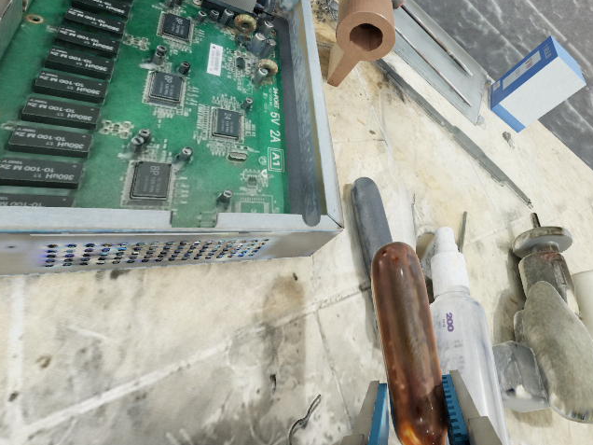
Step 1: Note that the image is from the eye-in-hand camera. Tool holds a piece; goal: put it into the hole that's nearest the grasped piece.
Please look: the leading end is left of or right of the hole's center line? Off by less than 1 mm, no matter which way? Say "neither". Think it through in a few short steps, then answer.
Leading end at (391, 244), hole at (366, 38)
Gap along the axis ≈ 183.5 mm
Pushed straight in, it lands at (379, 34)
Its miss has a component of 13.8 px right
Scale that way ≈ 1.19 px/mm
Offset = 13.8 / 1.19 = 11.6 mm
Answer: right
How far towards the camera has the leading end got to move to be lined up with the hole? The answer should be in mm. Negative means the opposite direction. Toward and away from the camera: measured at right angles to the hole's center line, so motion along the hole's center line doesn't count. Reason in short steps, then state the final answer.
Leading end at (391, 244), hole at (366, 38)
Gap along the axis ≈ 183.5 mm
Pushed straight in, it lands at (379, 34)
Its miss has a component of 3.9 px closer to the camera
Scale that way ≈ 1.0 px/mm
Offset = 3.9 / 1.0 = 3.9 mm
Answer: -3.9
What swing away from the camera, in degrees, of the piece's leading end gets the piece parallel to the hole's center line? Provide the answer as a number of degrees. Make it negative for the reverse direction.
+3
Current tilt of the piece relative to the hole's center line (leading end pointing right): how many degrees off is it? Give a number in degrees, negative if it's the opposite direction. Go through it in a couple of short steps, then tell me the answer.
Leading end at (391, 244)
50 mm back along its center line: (411, 362)
If it were straight, that would be at (397, 364)
The difference has a component of 14.1 px right
At about 2.44 px/mm, that's 14.1 / 2.44 = 5.8 mm
Its rear end leans asin(5.8 / 50) = 7° that way, so its leading end points left
Answer: -7
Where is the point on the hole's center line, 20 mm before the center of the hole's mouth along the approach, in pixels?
(366, 52)
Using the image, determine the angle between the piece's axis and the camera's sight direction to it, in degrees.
71 degrees
